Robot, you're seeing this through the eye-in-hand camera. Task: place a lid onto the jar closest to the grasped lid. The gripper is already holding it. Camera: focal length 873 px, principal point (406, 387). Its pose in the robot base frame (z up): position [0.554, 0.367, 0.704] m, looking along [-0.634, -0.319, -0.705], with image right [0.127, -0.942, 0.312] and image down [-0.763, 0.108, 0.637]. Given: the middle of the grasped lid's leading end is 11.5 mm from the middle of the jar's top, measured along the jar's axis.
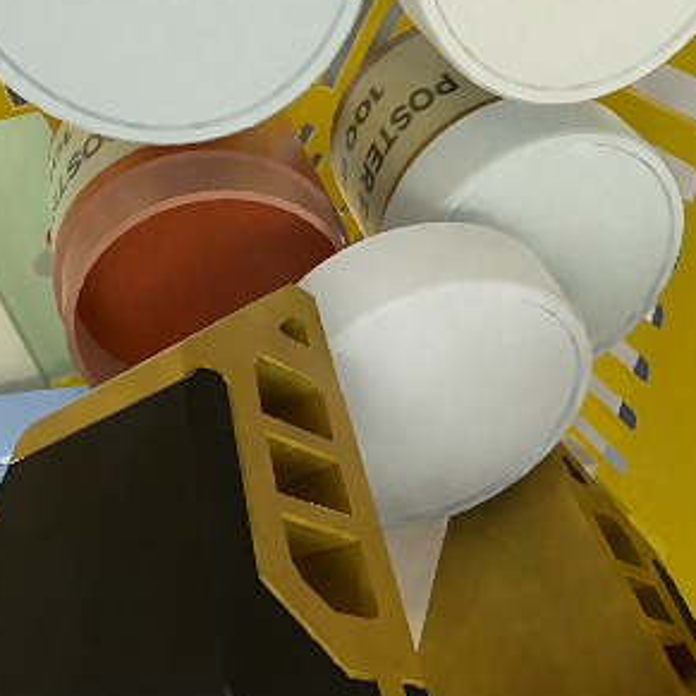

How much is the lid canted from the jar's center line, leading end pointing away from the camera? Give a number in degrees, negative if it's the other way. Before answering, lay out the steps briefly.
If it were straight, the lid would be seen about 44° from end-on
It's seen about 47° from end-on
Its tail end leans 47 - 44 = 3° away from the camera, so its leading end points toward the camera
Final answer: -3
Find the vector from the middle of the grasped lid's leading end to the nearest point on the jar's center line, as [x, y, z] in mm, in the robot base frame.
[2.2, 28.9, 0.0]
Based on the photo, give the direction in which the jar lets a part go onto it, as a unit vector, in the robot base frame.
[0.00, 0.00, -1.00]
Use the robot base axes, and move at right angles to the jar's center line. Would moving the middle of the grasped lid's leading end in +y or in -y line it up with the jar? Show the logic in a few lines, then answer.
Move right ≈ -26.3 mm, along [0.35, -0.94, 0.00]
Move away from the camera ≈ -12.2 mm, along [-0.94, -0.35, 0.00]
y: -26.3 × -0.94 + -12.2 × -0.35 = 29.0 mm
Final answer: +y
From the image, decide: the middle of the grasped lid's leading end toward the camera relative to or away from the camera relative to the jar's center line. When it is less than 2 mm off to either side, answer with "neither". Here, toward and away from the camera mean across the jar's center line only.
away
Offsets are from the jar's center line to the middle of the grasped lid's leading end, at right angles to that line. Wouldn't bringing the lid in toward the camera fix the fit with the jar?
Yes
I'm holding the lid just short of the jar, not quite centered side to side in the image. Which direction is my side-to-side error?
Rightward.
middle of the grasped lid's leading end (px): (406, 359)
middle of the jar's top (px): (221, 323)
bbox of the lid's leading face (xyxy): [246, 220, 552, 469]
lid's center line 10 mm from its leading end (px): (427, 400)
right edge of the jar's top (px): (359, 270)
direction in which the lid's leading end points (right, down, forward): [-0.33, -0.67, 0.66]
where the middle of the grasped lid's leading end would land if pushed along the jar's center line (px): (386, 319)
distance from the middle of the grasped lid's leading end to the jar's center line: 29.0 mm
